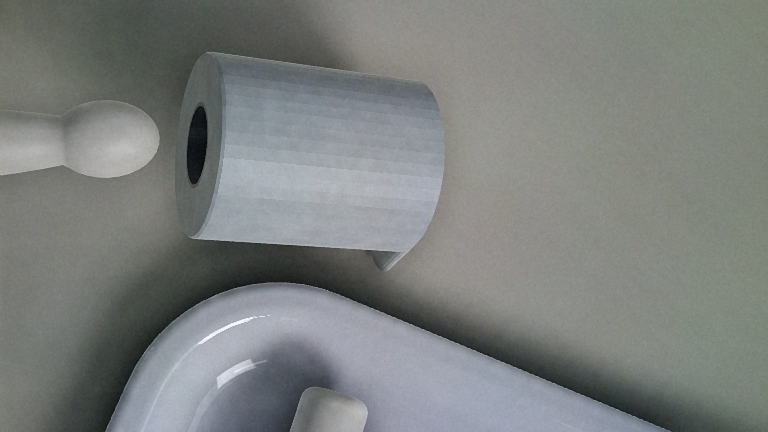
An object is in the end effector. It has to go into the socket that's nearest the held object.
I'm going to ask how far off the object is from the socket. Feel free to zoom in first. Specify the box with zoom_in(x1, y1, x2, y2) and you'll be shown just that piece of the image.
zoom_in(0, 0, 290, 290)
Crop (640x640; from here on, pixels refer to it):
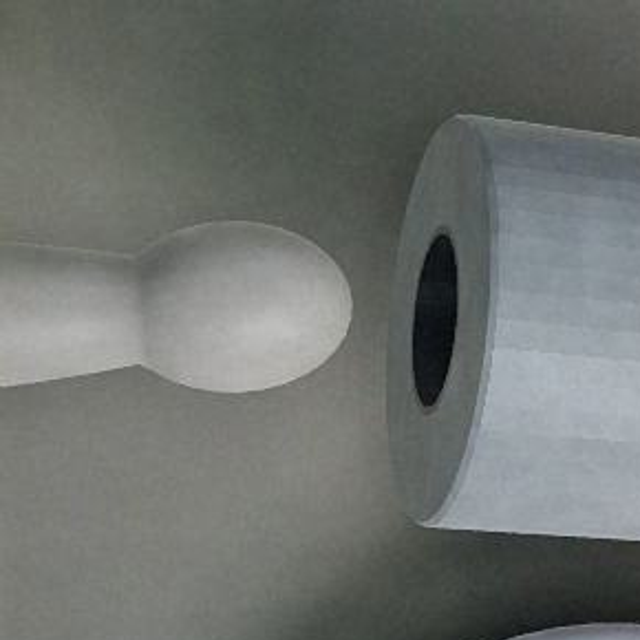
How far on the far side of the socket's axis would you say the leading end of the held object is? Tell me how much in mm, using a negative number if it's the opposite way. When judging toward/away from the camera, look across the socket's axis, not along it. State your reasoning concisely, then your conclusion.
Leading end at (352, 303), socket at (434, 320)
Gap along the axis ≈ 7.8 mm
Pushed straight in, it lands at (442, 312)
Its miss has a component of 7.5 px closer to the camera
Scale that way ≈ 2.81 px/mm
Offset = 7.5 / 2.81 = 2.7 mm
Answer: -2.7
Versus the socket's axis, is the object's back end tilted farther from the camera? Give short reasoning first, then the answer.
If it were straight, the object would be seen about 78° from end-on
It's seen about 93° from end-on
Its back end leans 93 - 78 = 15° farther from the camera, so its leading end points closer to the camera
Answer: yes
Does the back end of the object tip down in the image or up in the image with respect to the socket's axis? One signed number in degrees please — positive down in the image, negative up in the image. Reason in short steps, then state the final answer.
Leading end at (352, 303)
10 mm back along its center line: (231, 306)
If it were straight, that would be at (232, 290)
The difference has a component of 16.4 px down in the image
At about 11.97 px/mm, that's 16.4 / 11.97 = 1.4 mm
Its back end leans asin(1.4 / 10) = 8° that way, so its leading end points up in the image
Answer: 8
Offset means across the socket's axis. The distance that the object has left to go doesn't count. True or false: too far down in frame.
False
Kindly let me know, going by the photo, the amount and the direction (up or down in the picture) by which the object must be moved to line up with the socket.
Down, 0.8 mm
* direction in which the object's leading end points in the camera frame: [0.99, -0.05, 0.16]
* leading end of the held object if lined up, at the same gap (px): (345, 311)
